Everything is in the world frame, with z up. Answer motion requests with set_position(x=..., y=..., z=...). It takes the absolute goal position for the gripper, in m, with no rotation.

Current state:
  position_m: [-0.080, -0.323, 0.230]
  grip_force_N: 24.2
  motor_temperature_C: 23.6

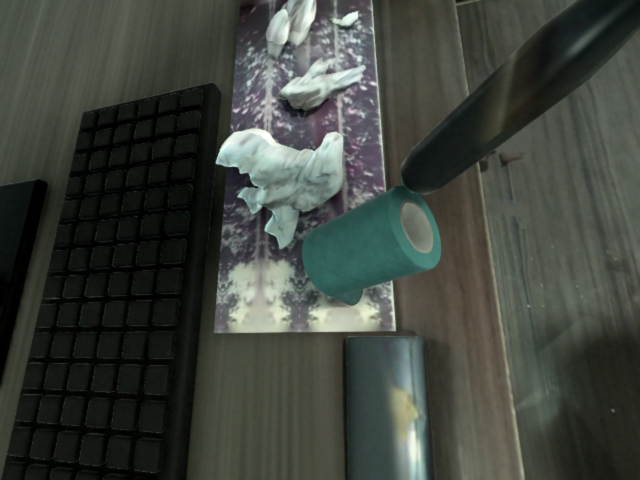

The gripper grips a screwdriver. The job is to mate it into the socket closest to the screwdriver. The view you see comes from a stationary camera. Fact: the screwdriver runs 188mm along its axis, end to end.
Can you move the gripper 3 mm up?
set_position(x=-0.080, y=-0.323, z=0.233)

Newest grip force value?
24.2 N
